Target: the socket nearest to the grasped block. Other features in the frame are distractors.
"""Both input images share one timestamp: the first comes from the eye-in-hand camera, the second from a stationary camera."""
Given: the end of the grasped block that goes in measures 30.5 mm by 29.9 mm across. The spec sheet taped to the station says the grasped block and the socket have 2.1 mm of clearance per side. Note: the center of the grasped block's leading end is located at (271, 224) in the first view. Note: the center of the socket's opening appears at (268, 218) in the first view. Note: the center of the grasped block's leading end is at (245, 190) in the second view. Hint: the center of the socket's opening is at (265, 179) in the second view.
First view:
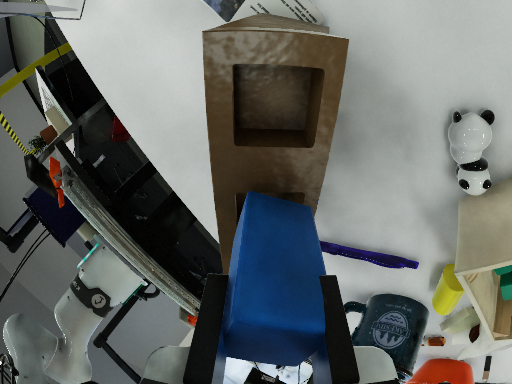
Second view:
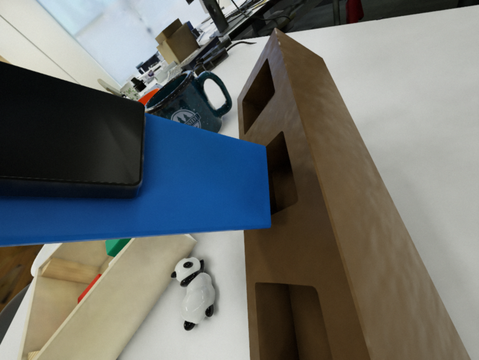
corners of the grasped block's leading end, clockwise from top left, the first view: (248, 189), (313, 206), (289, 252), (232, 240)
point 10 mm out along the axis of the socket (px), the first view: (270, 232)
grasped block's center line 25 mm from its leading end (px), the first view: (271, 264)
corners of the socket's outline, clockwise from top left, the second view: (283, 127), (298, 201), (250, 225), (246, 167)
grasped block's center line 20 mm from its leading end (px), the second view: (199, 185)
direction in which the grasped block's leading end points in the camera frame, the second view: [0.84, 0.10, 0.53]
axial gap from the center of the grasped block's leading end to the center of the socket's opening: 0.0116 m
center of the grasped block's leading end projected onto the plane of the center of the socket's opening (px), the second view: (268, 194)
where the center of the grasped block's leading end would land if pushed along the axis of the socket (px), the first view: (268, 207)

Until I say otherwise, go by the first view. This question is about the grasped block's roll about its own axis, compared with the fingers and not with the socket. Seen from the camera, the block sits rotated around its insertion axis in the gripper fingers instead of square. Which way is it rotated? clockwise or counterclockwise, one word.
clockwise

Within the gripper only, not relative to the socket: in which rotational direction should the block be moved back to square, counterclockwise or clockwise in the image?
Counterclockwise

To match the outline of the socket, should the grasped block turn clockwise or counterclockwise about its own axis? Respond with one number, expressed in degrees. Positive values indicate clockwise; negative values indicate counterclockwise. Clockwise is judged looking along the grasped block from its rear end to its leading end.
-14

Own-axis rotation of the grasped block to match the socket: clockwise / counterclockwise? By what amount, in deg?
14 deg counterclockwise

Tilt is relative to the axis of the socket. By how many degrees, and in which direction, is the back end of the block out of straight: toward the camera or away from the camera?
8°, toward the camera

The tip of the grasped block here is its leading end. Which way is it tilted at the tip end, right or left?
right

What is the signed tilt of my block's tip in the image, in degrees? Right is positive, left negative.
4°

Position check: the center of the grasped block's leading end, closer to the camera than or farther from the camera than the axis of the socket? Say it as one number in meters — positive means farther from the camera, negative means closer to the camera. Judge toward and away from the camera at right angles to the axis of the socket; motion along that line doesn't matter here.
-0.0075

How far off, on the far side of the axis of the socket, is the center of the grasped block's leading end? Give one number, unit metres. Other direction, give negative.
-0.0075

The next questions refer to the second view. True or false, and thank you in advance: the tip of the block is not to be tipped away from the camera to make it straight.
True
